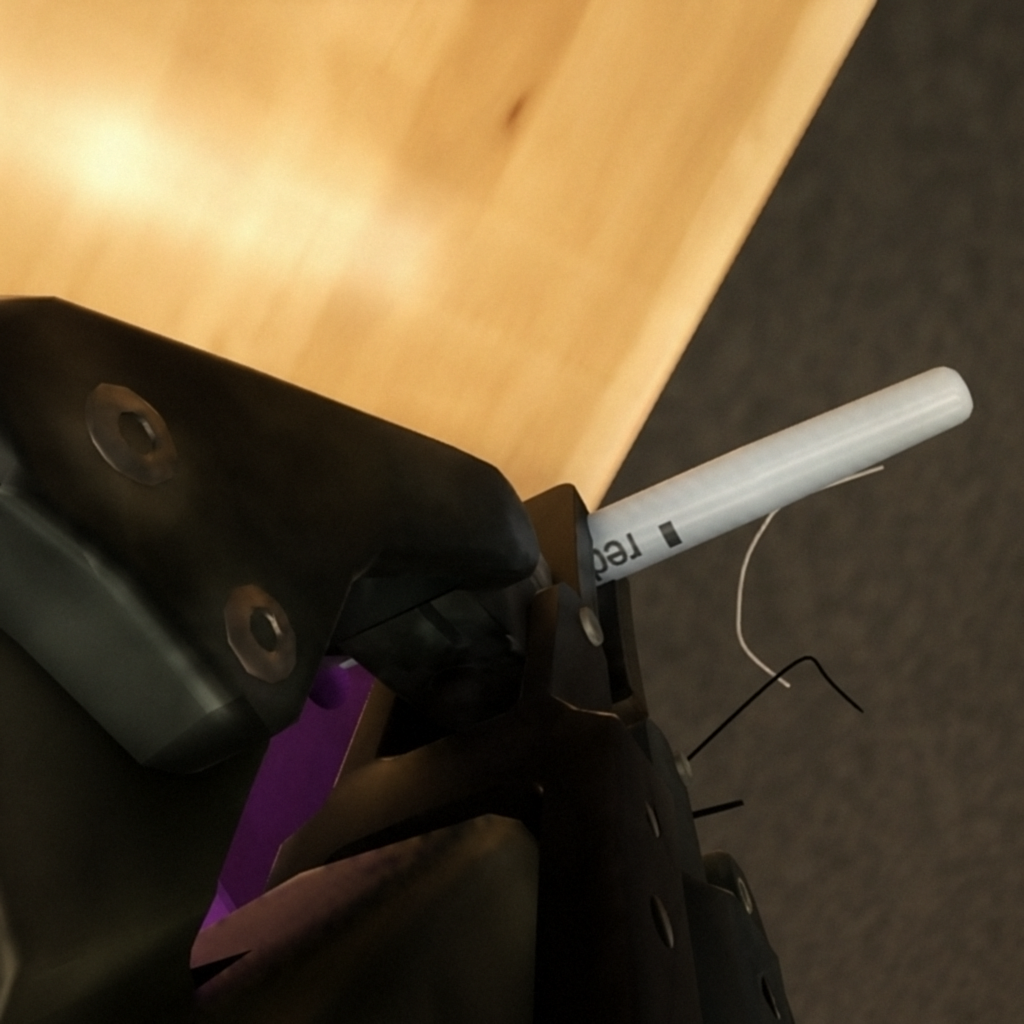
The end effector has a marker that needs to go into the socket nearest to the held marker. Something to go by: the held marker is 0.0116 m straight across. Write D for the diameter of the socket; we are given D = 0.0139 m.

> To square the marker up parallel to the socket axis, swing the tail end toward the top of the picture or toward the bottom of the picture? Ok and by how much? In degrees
0.9° up

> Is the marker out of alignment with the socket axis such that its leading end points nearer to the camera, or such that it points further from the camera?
Nearer

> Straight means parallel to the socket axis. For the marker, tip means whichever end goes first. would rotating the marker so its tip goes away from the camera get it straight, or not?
yes

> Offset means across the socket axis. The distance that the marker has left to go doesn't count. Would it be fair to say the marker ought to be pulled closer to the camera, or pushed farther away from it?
pulled

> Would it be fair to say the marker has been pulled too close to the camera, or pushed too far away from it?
pushed

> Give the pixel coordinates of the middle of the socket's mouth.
[323, 671]

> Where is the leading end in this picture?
[339, 663]

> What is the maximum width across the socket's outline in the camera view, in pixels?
78

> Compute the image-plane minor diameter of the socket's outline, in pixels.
49

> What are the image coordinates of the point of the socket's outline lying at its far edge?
[344, 662]

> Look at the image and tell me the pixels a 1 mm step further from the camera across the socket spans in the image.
3.5

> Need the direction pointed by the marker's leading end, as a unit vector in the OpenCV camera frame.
[-0.86, 0.41, 0.31]

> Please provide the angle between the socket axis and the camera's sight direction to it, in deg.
52.8

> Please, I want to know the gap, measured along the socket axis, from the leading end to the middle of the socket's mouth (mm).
1.8

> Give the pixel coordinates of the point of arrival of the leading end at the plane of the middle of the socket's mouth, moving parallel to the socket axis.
[331, 667]

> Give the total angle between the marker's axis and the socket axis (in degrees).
3.0
